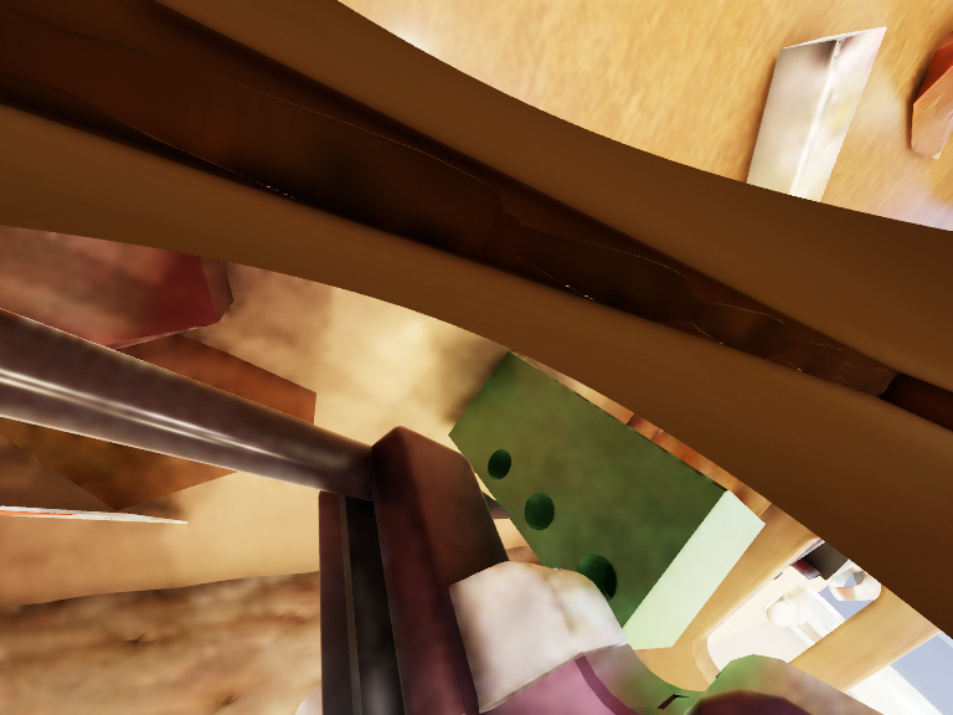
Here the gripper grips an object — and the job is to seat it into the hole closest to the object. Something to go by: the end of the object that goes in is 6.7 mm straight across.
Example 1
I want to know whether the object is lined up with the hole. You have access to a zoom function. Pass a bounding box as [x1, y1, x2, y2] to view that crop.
[470, 460, 600, 590]
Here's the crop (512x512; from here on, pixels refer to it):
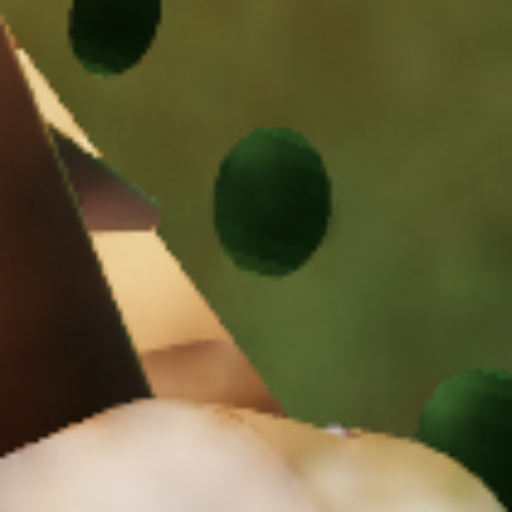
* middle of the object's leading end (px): [149, 214]
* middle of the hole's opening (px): [269, 200]
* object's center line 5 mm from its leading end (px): [109, 202]
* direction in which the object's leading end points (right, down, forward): [0.58, 0.46, 0.68]
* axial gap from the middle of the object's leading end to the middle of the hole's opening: 0.90 cm
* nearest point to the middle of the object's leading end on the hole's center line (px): [193, 173]
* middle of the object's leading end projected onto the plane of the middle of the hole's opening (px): [227, 239]
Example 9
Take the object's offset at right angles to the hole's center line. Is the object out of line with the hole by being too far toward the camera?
No
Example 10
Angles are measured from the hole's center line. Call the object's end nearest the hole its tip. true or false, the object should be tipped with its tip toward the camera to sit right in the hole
true
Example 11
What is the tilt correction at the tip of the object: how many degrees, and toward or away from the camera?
7° toward the camera
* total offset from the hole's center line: 0.43 cm
